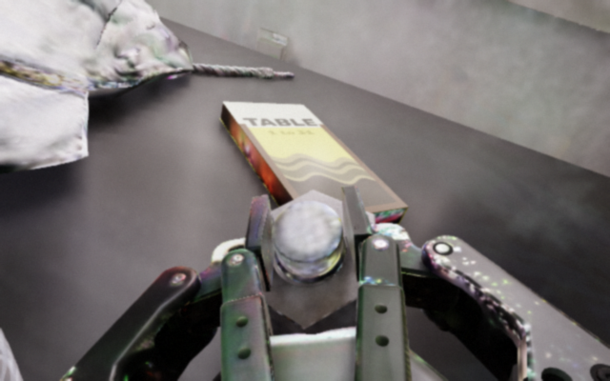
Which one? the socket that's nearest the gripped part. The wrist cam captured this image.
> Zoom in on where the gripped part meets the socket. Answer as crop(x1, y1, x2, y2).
crop(260, 170, 410, 320)
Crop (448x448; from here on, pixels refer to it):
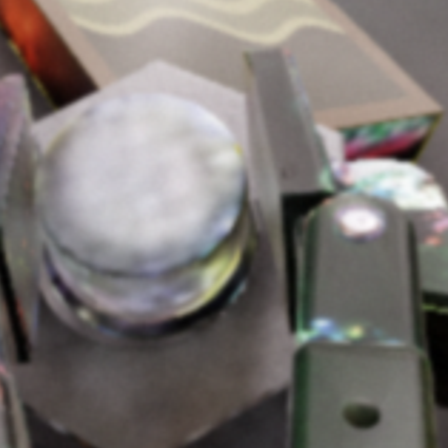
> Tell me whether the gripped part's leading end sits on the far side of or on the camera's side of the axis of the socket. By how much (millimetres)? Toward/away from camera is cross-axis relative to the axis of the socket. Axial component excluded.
2.1 mm to the camera's side
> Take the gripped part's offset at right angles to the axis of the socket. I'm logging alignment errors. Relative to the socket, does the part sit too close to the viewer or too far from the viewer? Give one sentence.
It sits too close to the viewer.
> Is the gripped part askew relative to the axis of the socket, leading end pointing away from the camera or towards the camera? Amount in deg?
3° away
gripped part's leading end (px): (149, 240)
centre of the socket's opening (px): (145, 239)
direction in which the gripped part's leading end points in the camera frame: [0.10, 0.60, 0.79]
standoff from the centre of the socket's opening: 2.9 mm
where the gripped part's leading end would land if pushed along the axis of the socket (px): (153, 249)
